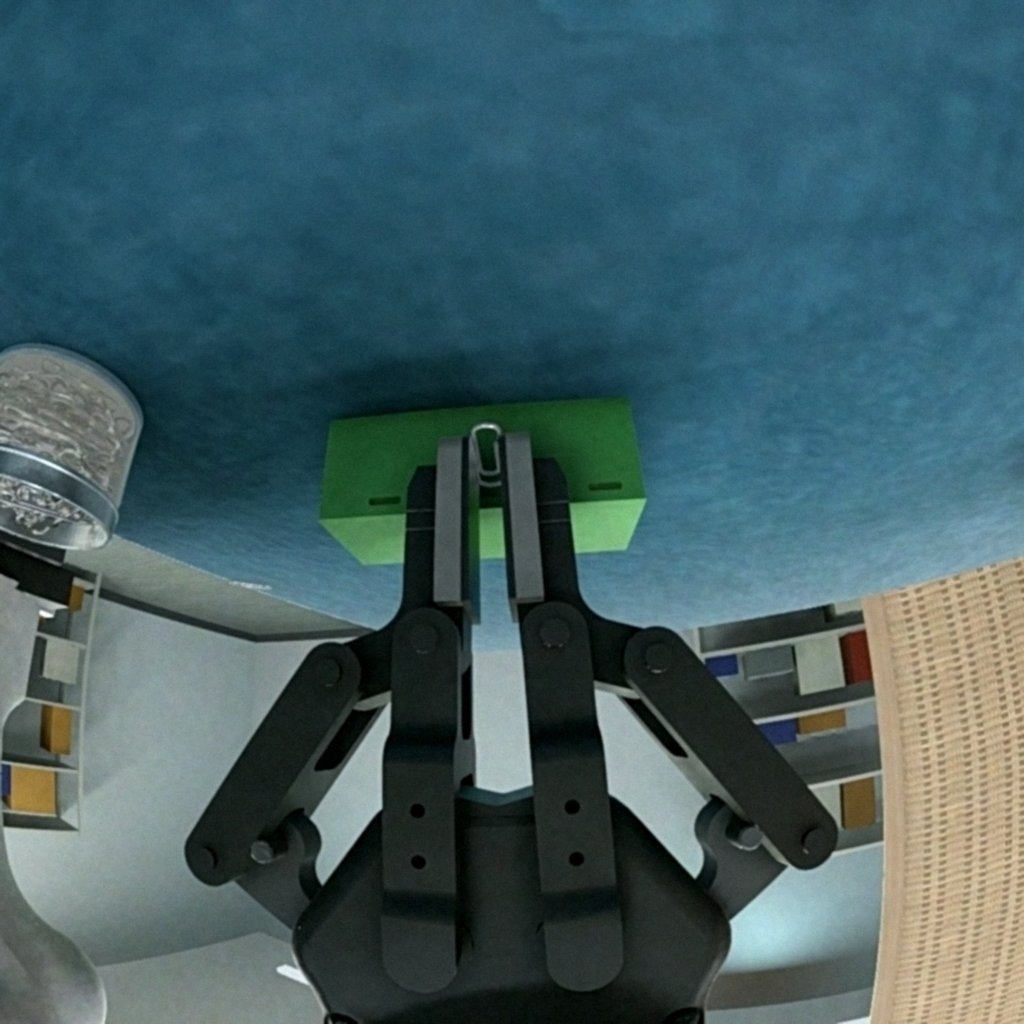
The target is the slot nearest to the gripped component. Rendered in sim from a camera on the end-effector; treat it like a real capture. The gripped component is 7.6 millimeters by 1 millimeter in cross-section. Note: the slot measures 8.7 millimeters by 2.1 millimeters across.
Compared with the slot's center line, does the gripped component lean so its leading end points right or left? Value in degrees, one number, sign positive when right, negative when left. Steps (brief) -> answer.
Leading end at (492, 485)
20 mm back along its center line: (485, 445)
If it were straight, that would be at (483, 445)
The difference has a component of 2.0 px right
At about 4.5 px/mm, that's 2.0 / 4.5 = 0.4 mm
Its rear end leans asin(0.4 / 20) = 1° that way, so its leading end points left
Answer: -1

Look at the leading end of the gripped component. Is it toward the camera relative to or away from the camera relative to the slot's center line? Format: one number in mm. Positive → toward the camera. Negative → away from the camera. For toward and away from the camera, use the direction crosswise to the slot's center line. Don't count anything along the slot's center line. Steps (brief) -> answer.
Leading end at (492, 485), slot at (493, 493)
Gap along the axis ≈ 0.2 mm
Pushed straight in, it lands at (492, 485)
Its miss has a component of 7.7 px away from the camera
Scale that way ≈ 3.51 px/mm
Offset = 7.7 / 3.51 = 2.2 mm
Answer: -2.2

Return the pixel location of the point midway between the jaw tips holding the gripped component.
(488, 482)

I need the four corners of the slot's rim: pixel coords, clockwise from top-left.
(476, 490), (510, 488), (510, 496), (476, 498)

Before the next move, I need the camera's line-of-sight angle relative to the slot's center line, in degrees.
26°

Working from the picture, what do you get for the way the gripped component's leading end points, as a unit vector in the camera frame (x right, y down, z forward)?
[0.04, 0.40, 0.92]

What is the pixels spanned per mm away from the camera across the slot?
3.5

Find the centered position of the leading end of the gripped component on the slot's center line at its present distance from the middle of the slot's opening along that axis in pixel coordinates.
(493, 493)

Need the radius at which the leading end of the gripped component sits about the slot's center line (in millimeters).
2.2 mm

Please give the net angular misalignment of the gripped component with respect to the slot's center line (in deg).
1°
